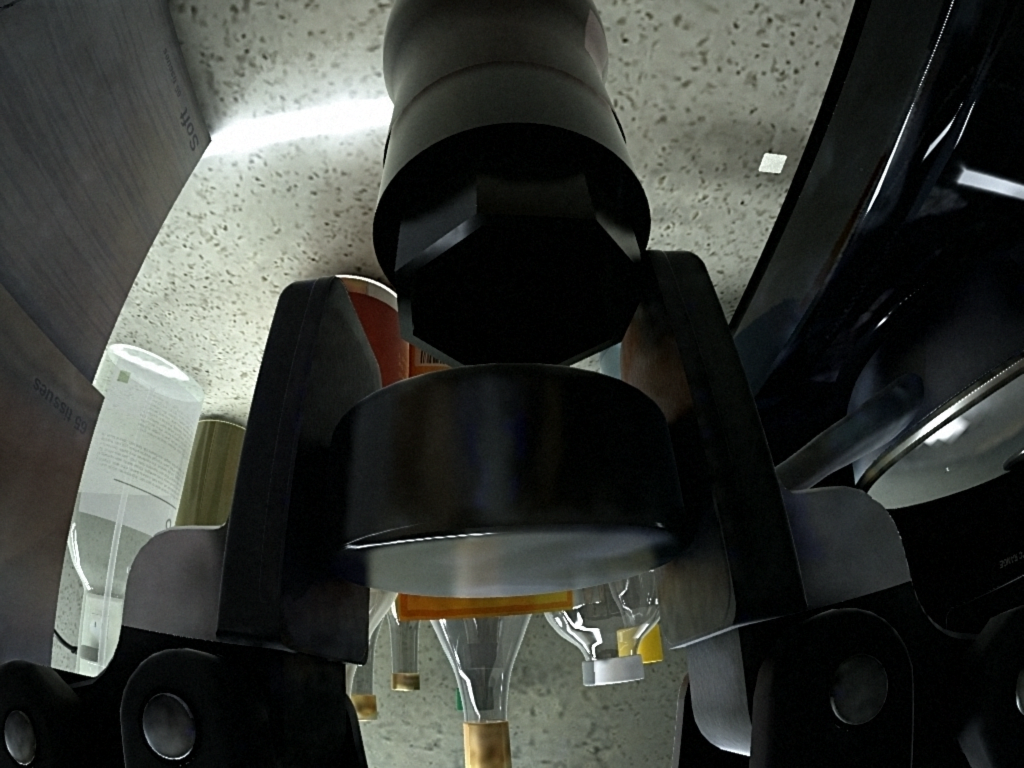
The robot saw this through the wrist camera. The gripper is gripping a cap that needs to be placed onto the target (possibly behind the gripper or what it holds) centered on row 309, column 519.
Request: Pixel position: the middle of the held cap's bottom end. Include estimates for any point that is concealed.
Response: (500, 449)
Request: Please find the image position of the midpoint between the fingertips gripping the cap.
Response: (494, 311)
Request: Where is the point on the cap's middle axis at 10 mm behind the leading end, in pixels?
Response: (505, 549)
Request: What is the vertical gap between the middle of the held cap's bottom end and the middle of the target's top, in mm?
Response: 13.5 mm
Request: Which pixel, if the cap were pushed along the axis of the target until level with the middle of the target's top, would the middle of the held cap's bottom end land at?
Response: (494, 337)
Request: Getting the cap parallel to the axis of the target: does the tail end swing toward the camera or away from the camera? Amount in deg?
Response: toward, 0.9 degrees
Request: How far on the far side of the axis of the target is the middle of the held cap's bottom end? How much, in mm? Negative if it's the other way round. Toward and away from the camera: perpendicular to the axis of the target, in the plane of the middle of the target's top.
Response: 4.6
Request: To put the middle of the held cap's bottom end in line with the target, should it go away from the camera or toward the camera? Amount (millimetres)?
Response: toward, 4.6 mm
